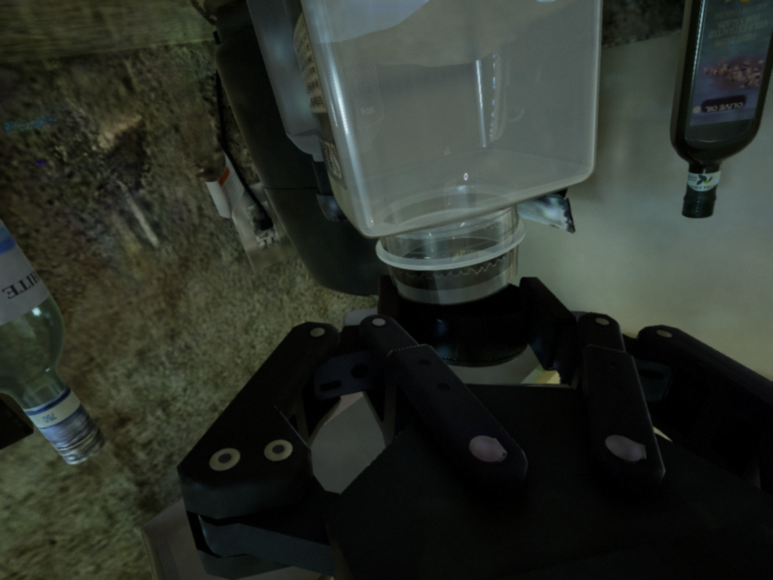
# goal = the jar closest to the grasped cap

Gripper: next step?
Swing the grasped cap's back end 12° right and 10° away from the camera, pivoting on its leading end. Shift the grasped cap 3 mm left and 1 mm away from the camera. Then slide it straight on.

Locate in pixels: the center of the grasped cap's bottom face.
(462, 292)

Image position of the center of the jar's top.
(453, 273)

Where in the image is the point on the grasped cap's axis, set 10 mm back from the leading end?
(460, 315)

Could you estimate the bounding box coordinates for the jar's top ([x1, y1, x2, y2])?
[393, 248, 517, 305]

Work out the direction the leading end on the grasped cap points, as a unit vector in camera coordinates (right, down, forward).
[0.02, -0.95, -0.32]

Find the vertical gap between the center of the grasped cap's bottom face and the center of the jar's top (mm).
8

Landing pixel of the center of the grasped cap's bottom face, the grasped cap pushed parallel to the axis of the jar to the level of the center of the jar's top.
(460, 274)
